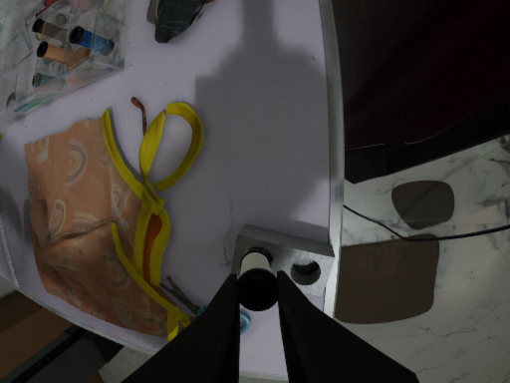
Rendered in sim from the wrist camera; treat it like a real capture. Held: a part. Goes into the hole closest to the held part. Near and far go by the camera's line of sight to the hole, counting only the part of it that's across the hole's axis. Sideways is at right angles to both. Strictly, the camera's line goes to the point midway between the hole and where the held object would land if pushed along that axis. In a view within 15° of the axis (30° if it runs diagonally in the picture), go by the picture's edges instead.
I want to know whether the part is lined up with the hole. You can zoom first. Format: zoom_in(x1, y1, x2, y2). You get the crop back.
zoom_in(180, 150, 380, 350)
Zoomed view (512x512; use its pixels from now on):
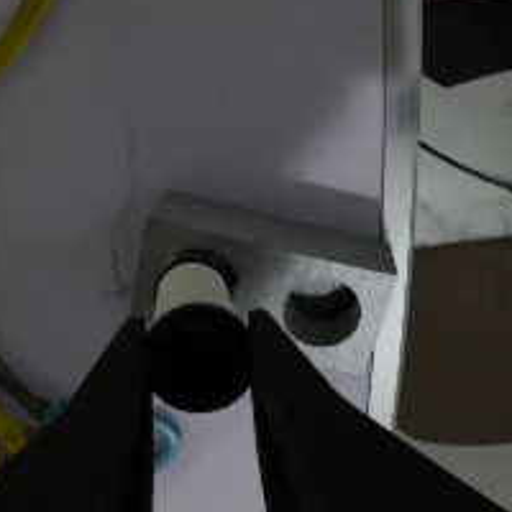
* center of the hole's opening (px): [200, 284]
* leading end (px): [192, 291]
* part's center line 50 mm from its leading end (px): [190, 354]
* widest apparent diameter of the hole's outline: 79 px
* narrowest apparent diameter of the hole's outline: 69 px
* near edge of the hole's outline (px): [215, 251]
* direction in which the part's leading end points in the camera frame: [0.01, 0.07, 1.00]
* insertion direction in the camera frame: [0.20, -0.14, 0.97]
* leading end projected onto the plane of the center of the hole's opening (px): [211, 251]
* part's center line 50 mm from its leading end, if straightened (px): [135, 407]
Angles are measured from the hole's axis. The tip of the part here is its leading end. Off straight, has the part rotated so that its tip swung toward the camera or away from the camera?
Away from the camera
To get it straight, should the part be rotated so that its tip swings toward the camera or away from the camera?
Toward the camera
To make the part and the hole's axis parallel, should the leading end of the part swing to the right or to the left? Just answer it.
right
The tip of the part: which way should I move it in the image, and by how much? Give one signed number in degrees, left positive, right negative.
-5°
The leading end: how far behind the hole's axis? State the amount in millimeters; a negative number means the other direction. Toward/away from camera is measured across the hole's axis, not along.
-10.9
